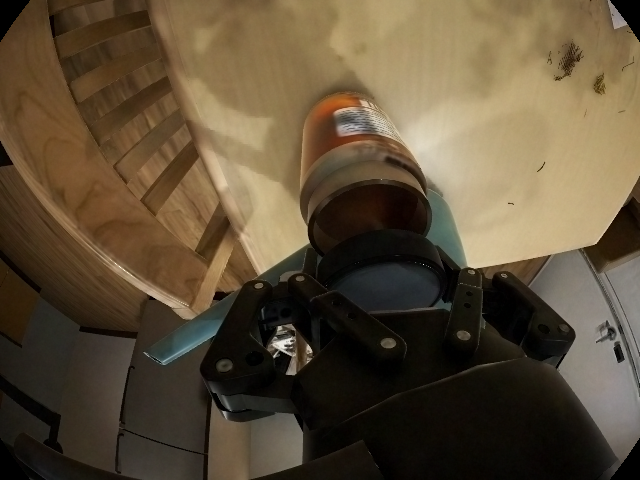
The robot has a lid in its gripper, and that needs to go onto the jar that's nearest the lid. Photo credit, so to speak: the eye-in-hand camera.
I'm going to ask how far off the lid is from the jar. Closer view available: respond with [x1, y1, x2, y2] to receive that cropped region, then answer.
[220, 140, 450, 370]
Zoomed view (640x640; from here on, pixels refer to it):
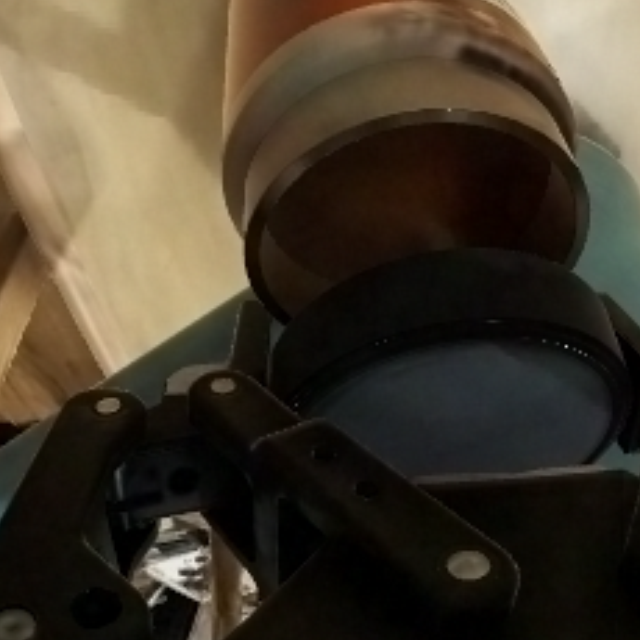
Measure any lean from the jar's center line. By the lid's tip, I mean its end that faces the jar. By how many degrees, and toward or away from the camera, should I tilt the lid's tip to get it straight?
4 degrees, toward the camera.
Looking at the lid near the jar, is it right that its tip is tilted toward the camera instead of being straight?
No
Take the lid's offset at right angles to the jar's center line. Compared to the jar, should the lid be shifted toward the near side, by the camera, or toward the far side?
Toward the near side, 30 mm.
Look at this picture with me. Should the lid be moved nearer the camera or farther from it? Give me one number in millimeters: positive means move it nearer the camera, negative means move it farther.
+30 mm
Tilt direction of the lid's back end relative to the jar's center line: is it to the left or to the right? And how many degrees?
0 deg
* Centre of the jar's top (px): (421, 254)
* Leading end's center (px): (442, 376)
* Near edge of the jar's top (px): (389, 113)
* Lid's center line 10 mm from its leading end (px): (449, 415)
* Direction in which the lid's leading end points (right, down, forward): [0.00, -0.70, 0.71]
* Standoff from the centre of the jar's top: 8 mm
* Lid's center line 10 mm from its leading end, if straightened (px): (450, 417)
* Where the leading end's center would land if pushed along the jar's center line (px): (436, 345)
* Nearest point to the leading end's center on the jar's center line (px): (429, 288)
